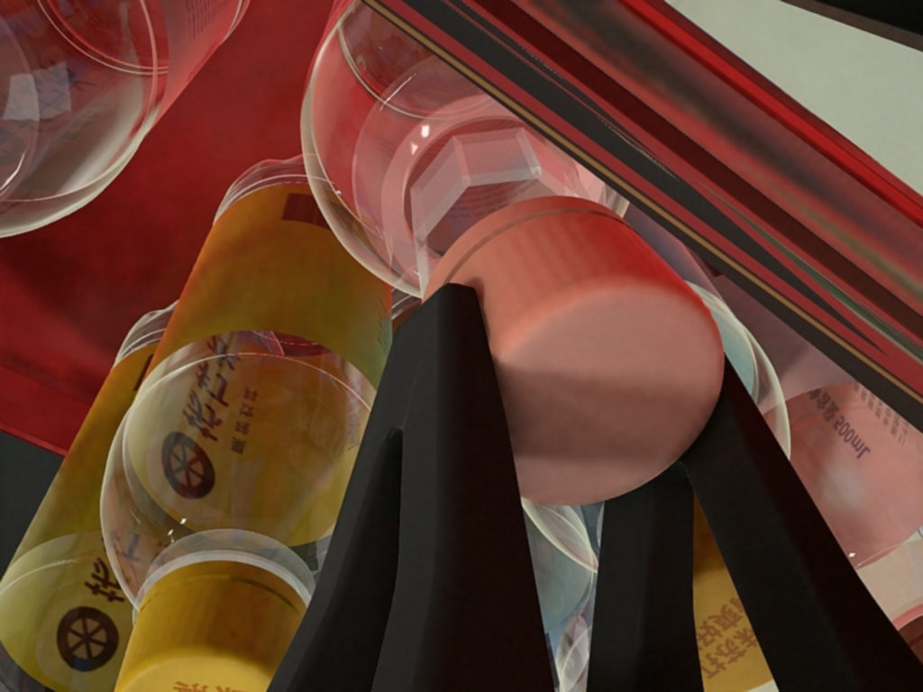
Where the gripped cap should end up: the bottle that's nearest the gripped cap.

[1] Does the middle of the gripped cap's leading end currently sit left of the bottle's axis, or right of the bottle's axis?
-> right

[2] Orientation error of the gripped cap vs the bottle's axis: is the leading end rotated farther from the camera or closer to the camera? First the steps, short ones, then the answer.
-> Leading end at (537, 309)
20 mm back along its center line: (603, 402)
If it were straight, that would be at (564, 395)
The difference has a component of 21.1 px farther from the camera
At about 8.11 px/mm, that's 21.1 / 8.11 = 2.6 mm
Its back end leans asin(2.6 / 20) = 7° that way, so its leading end points closer to the camera
=> closer

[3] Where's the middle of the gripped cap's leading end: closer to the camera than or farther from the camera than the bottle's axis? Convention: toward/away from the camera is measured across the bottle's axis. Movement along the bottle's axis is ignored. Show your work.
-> Leading end at (537, 309), bottle at (508, 258)
Gap along the axis ≈ 5.0 mm
Pushed straight on, it lands at (532, 292)
Its miss has a component of 39.0 px farther from the camera
Scale that way ≈ 7.27 px/mm
Offset = 39.0 / 7.27 = 5.4 mm
=> farther
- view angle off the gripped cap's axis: 36 degrees
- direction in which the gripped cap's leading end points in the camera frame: [-0.28, -0.51, 0.81]
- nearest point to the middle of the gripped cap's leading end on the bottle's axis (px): (513, 275)
